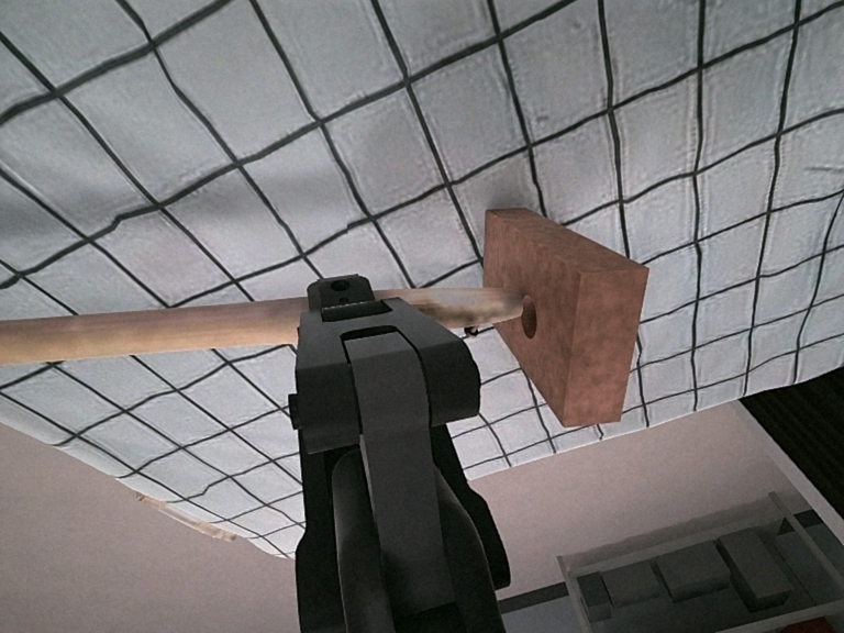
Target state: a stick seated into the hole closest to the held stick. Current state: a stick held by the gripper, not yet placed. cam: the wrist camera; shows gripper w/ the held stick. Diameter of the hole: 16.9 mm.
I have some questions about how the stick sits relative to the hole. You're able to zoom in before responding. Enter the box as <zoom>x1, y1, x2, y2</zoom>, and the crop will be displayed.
<zoom>420, 200, 600, 380</zoom>
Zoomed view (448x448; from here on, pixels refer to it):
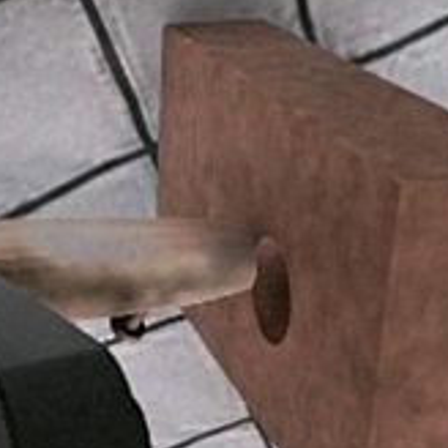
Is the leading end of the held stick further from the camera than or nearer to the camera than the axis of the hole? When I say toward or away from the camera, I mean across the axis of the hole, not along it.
further
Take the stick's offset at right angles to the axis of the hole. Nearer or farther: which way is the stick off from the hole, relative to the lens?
Farther
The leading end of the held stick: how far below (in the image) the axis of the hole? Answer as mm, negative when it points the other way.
-5.7
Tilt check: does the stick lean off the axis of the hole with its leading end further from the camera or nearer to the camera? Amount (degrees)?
0°
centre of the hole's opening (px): x=270, y=291
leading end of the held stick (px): x=246, y=256
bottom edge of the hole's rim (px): x=274, y=345
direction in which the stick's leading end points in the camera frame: [0.99, -0.08, 0.11]
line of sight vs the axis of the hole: 70°
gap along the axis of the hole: 1.7 mm
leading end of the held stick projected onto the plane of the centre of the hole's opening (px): x=256, y=255
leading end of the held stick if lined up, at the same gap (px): x=259, y=292
